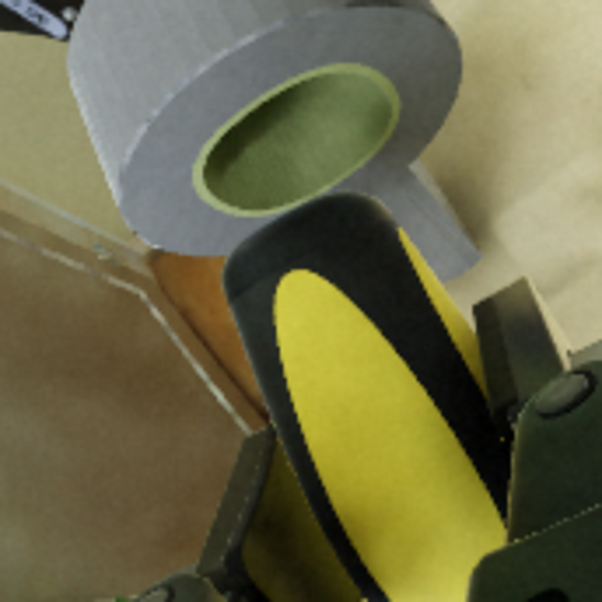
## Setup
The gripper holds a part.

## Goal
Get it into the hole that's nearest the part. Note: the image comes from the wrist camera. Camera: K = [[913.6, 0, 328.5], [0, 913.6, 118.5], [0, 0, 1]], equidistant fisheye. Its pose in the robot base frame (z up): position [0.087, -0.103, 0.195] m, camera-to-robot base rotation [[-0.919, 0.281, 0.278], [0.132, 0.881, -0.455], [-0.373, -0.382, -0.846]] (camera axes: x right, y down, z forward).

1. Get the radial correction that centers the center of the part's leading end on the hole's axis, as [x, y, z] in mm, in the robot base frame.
[-4.2, -1.5, -7.3]
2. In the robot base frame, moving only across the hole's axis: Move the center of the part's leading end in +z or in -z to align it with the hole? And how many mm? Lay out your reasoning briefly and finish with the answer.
Move right ≈ 5.9 mm, along [-0.92, -0.33, -0.20]
Move away from the camera ≈ 6.2 mm, along [0.19, 0.07, -0.98]
z: 5.9 × -0.2 + 6.2 × -0.98 = -7.3 mm
Answer: -z, 7.3 mm
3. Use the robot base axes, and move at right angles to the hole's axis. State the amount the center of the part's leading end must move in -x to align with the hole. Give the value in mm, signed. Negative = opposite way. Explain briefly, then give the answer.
Move right ≈ 5.9 mm, along [-0.92, -0.33, -0.20]
Move away from the camera ≈ 6.2 mm, along [0.19, 0.07, -0.98]
x: 5.9 × -0.92 + 6.2 × 0.19 = -4.3 mm
Answer: 4.3
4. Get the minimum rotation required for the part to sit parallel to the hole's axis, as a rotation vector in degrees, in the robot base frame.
[14, 5, 4]
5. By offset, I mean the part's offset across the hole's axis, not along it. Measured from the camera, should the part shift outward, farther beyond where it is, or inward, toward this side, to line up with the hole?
Outward
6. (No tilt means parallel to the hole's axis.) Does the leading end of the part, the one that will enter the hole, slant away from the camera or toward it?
toward
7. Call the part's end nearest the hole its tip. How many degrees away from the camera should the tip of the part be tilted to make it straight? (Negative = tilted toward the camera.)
16°
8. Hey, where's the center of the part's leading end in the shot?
(289, 217)
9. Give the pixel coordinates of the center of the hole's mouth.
(300, 146)
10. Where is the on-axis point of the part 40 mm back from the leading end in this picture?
(438, 495)
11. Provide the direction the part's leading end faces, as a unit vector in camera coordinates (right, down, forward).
[-0.46, -0.84, 0.28]
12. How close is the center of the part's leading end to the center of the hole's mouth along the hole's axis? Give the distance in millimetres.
12.3 mm
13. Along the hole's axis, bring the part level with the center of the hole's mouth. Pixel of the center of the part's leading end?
(251, 145)
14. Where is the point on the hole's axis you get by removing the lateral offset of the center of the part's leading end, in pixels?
(338, 214)
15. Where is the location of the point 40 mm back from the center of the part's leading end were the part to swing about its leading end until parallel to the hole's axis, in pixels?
(439, 494)
